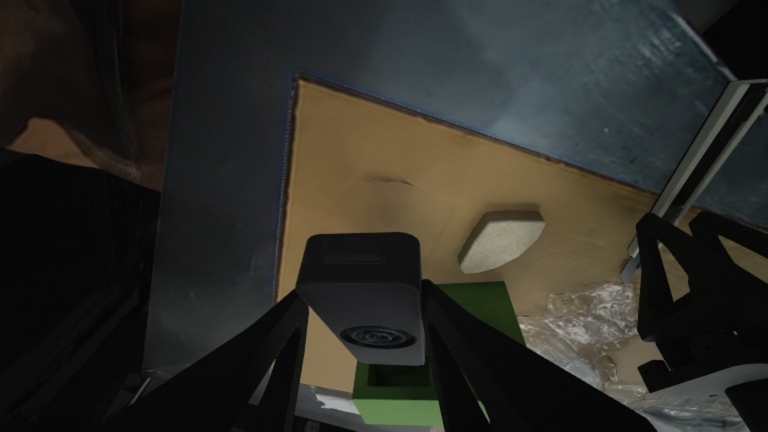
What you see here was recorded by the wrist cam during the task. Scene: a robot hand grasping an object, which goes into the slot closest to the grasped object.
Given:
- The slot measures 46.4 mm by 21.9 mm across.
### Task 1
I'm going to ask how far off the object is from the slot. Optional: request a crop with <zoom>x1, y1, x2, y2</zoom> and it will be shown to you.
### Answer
<zoom>220, 42, 610, 432</zoom>
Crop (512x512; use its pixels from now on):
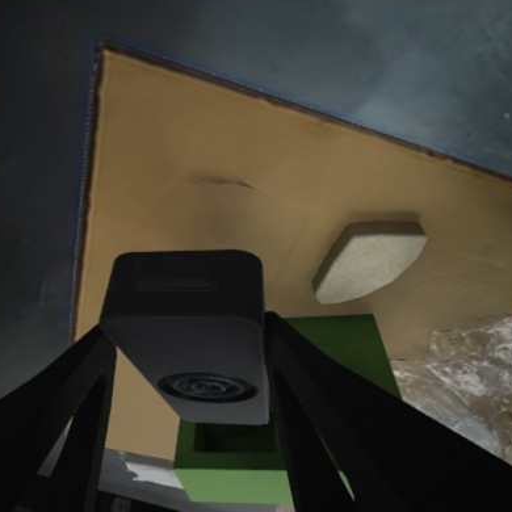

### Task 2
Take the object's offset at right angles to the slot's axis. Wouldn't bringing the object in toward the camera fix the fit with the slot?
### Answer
Yes

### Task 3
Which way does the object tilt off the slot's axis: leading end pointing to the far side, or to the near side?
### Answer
Far side

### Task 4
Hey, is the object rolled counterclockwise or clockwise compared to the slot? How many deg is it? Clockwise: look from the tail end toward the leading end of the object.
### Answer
2 degrees clockwise

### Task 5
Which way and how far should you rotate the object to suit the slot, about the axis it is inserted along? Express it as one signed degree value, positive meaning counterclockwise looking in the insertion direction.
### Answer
+2°
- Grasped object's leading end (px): [226, 403]
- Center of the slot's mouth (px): [234, 431]
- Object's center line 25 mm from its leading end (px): [220, 390]
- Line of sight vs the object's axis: 14 degrees
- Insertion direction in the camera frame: [0.16, 0.78, 0.61]
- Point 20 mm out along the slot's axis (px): [229, 415]
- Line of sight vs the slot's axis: 24 degrees
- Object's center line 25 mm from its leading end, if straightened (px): [219, 377]
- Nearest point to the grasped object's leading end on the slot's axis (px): [226, 406]
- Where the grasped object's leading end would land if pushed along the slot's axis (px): [233, 428]
